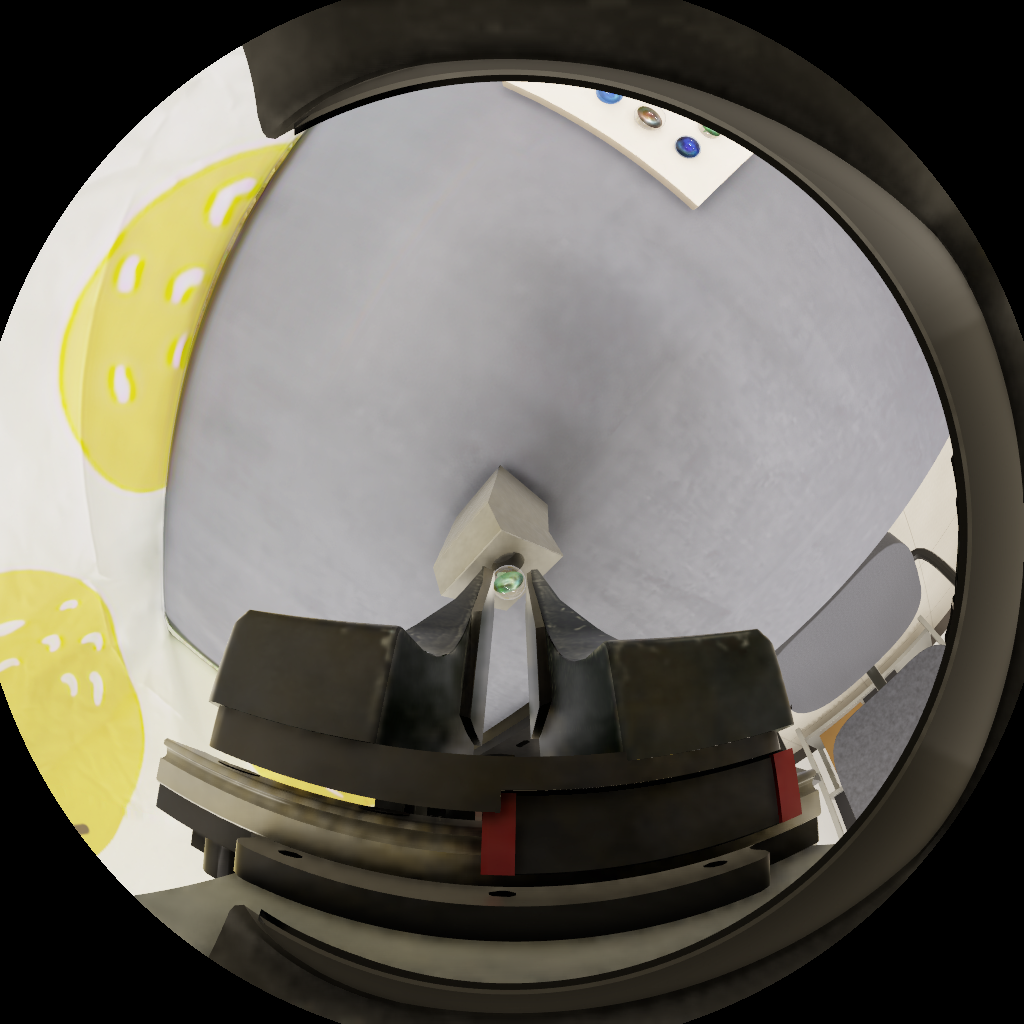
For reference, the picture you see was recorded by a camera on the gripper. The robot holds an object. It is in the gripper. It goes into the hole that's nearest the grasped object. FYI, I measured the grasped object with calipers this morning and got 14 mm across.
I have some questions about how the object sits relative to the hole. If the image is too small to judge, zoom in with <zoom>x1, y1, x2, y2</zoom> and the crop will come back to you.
<zoom>450, 530, 550, 630</zoom>
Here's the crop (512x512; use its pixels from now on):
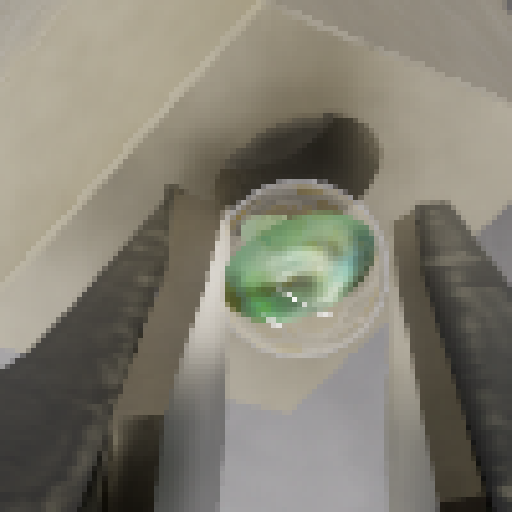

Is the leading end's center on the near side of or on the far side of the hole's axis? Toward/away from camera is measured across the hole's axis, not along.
near side

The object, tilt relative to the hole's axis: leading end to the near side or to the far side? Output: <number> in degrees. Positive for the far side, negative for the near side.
+1

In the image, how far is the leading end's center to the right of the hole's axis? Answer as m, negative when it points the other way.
-0.0028

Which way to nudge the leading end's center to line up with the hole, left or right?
right

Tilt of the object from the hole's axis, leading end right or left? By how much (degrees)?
right, 1°
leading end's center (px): (271, 204)
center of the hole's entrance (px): (297, 179)
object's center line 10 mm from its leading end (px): (311, 298)
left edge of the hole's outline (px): (214, 216)
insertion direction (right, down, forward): [-0.34, -0.63, 0.70]
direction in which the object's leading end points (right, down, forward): [-0.32, -0.62, 0.72]
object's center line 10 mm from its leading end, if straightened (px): (314, 298)
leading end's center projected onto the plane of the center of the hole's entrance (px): (261, 181)
